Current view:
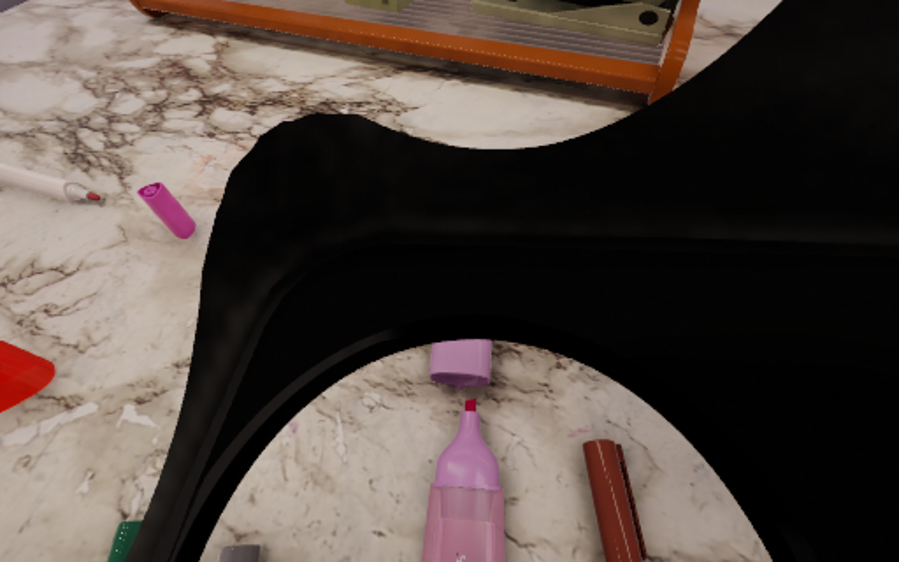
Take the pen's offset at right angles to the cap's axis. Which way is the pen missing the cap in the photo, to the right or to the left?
It's missing it to the right.
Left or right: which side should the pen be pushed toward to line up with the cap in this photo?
left
